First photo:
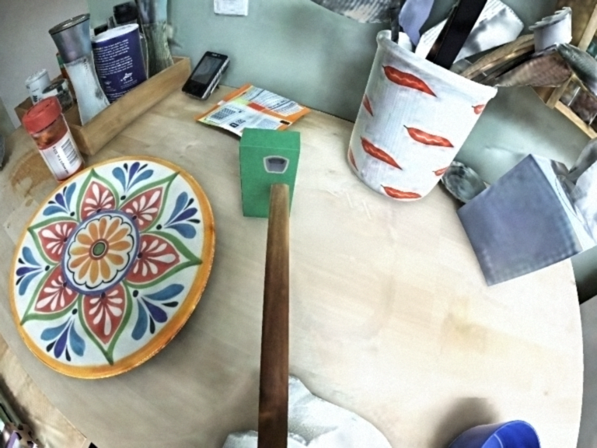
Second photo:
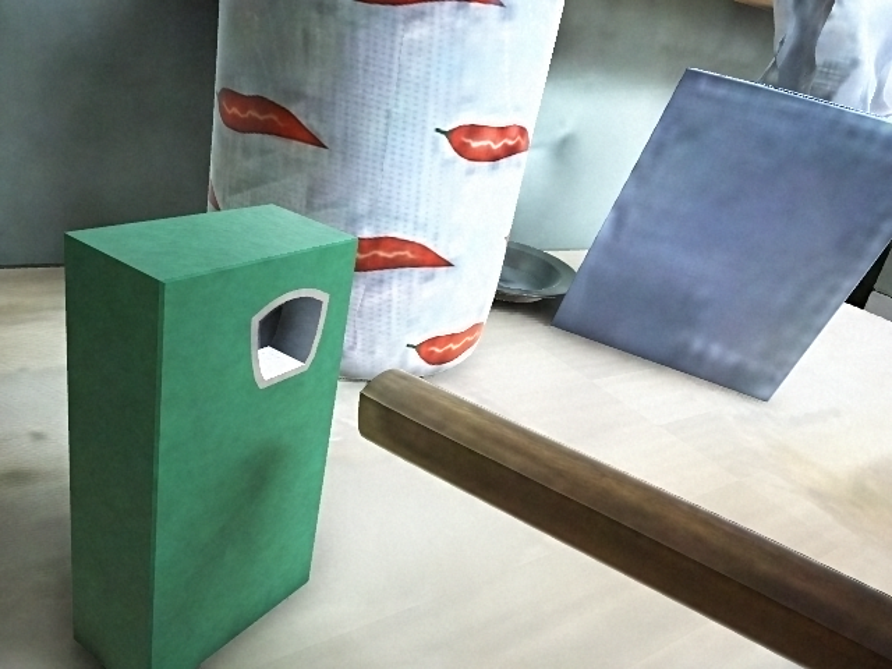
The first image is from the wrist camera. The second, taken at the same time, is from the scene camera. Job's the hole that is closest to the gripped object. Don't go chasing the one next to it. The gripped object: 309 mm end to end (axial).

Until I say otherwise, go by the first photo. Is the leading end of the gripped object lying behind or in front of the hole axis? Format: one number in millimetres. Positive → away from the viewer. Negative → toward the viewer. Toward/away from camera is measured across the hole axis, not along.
7.3

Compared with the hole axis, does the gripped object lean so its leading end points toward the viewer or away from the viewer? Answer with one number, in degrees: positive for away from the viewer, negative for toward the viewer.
-0.3

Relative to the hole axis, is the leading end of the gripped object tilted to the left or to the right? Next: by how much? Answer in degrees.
Left, 0.6°

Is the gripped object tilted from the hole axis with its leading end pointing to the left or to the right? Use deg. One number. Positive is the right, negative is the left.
-0.6
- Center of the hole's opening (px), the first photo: (275, 164)
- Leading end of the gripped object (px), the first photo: (279, 187)
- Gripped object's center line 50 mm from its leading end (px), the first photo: (277, 240)
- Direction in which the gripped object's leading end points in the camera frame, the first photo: [-0.01, -0.82, 0.57]
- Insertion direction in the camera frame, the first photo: [0.00, -0.82, 0.58]
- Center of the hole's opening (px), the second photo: (289, 335)
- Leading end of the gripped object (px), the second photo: (376, 399)
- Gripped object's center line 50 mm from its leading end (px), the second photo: (610, 517)
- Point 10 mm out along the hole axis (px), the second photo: (327, 354)
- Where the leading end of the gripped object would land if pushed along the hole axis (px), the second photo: (302, 361)
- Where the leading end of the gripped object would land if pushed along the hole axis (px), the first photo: (281, 171)
